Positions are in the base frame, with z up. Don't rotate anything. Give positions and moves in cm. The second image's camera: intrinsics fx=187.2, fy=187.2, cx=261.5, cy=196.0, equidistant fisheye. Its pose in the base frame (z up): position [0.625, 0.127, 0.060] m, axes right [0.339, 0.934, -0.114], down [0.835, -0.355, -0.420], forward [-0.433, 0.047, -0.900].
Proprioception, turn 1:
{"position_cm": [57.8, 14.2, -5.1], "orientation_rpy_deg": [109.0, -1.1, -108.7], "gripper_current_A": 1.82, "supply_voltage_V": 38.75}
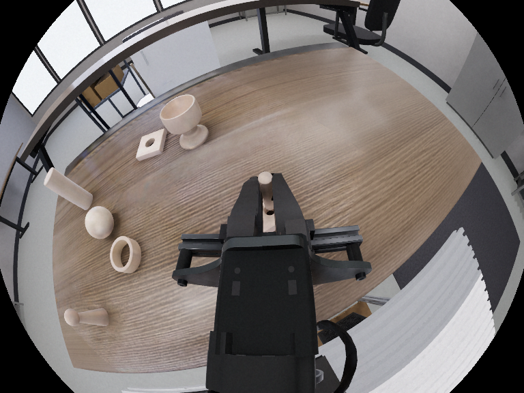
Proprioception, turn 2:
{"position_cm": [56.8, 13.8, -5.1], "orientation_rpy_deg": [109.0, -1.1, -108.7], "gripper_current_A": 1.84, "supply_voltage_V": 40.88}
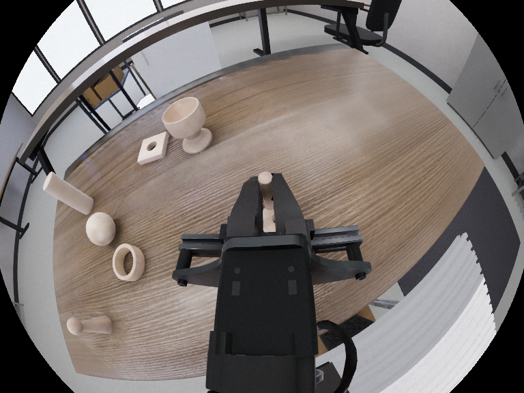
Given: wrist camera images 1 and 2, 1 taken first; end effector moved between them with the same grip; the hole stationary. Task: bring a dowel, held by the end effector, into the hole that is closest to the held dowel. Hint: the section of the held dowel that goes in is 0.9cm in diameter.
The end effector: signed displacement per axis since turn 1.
[-1.0, -0.4, 0.0]
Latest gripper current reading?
1.84 A
